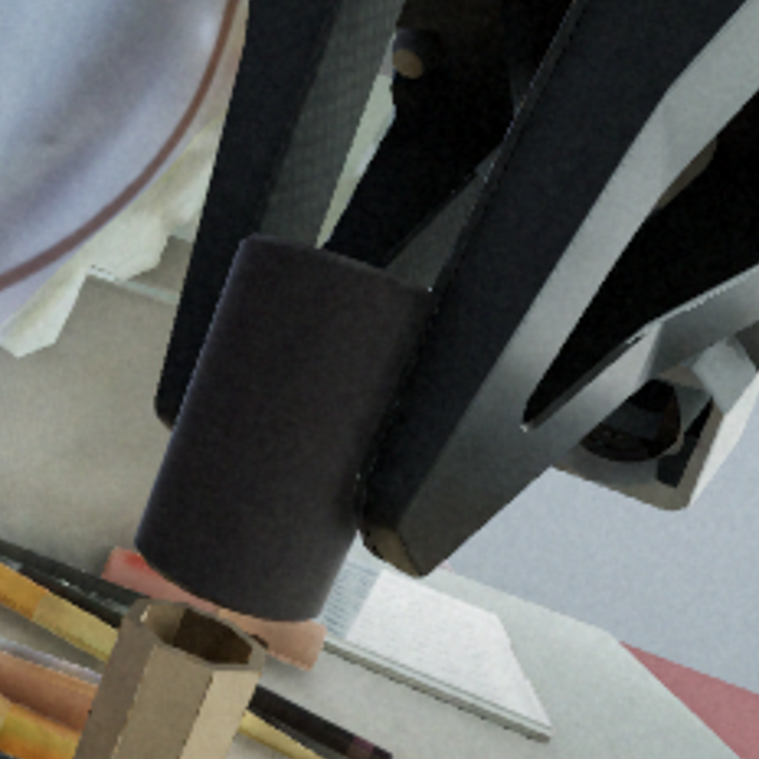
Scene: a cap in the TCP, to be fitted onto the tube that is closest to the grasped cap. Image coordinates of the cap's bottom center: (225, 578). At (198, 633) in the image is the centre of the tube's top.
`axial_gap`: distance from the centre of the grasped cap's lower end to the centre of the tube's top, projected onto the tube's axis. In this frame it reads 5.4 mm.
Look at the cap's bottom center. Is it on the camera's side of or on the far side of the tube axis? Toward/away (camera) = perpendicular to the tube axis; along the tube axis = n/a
far side

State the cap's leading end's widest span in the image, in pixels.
202

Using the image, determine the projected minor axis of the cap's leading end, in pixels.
56

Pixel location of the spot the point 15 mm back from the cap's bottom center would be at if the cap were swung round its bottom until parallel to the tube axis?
(285, 427)
